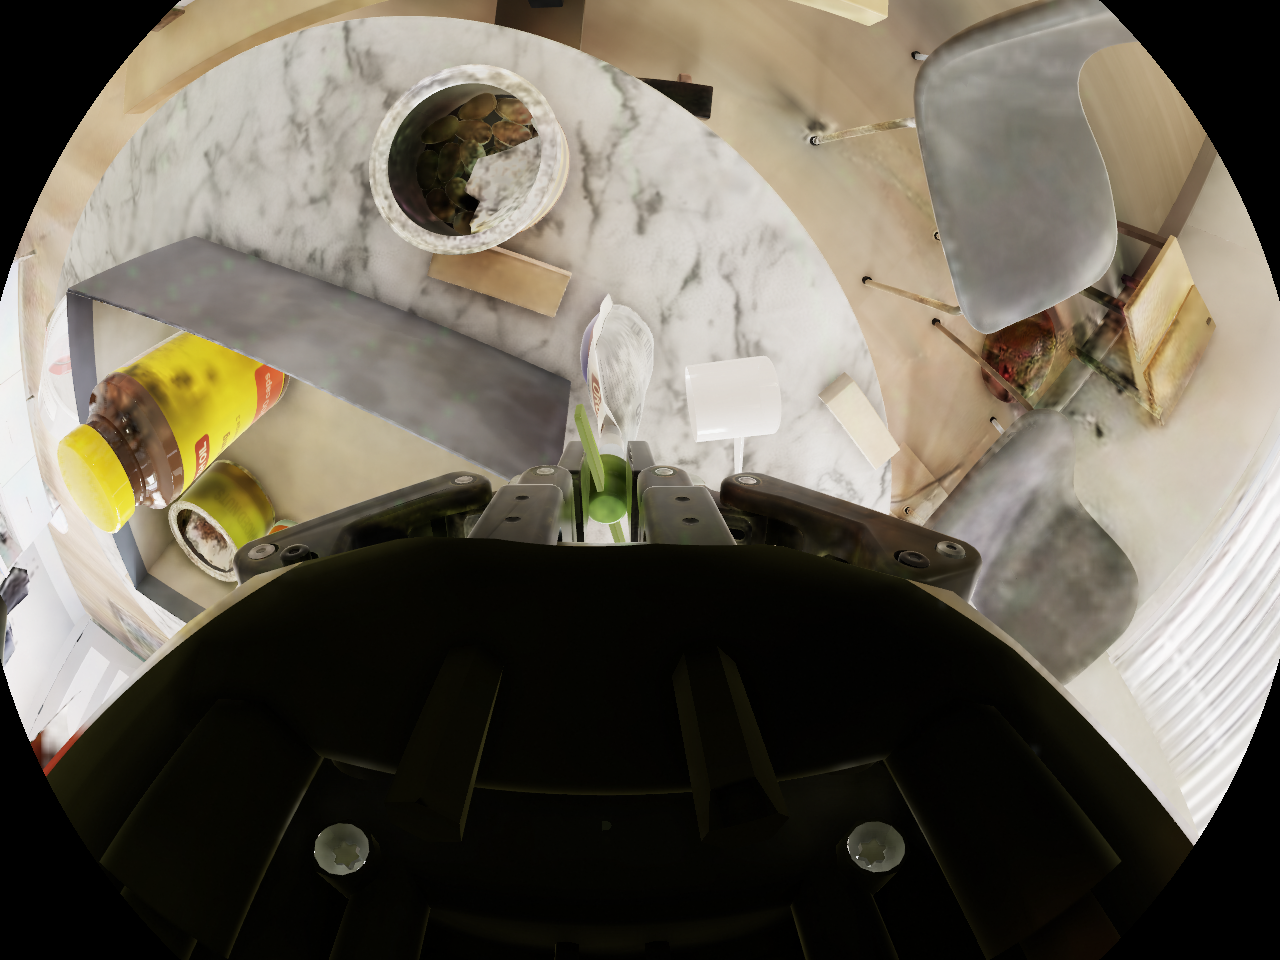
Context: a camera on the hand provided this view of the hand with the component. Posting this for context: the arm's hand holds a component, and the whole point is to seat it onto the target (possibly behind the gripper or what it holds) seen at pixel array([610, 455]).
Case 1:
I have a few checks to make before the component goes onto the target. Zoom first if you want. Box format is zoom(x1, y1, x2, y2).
zoom(540, 420, 640, 520)
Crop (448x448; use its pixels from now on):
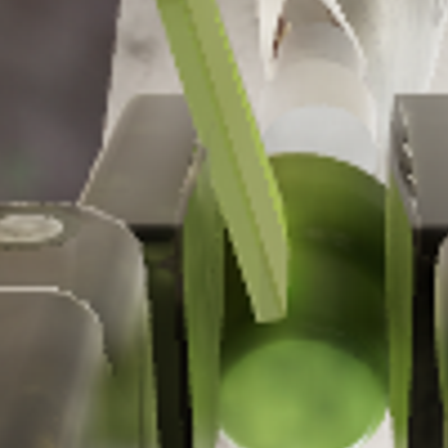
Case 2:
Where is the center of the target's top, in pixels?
[317, 157]
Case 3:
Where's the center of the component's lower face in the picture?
[297, 234]
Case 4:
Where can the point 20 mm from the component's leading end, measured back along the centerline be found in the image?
[293, 398]
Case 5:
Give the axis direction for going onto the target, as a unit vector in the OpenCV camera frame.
[-0.06, -0.57, 0.82]
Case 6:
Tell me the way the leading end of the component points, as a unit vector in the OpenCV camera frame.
[-0.04, -0.58, 0.82]
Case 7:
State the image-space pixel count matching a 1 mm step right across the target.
12.3
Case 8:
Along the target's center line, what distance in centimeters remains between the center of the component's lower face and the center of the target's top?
1.1 cm
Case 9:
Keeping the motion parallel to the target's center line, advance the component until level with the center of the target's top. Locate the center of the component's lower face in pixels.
[297, 159]
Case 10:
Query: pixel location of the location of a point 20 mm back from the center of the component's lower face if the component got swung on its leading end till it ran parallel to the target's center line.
[298, 397]
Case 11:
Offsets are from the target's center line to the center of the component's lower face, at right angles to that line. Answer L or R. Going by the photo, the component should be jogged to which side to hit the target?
R
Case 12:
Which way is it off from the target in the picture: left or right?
Left
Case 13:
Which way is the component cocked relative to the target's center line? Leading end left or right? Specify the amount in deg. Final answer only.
right, 1°
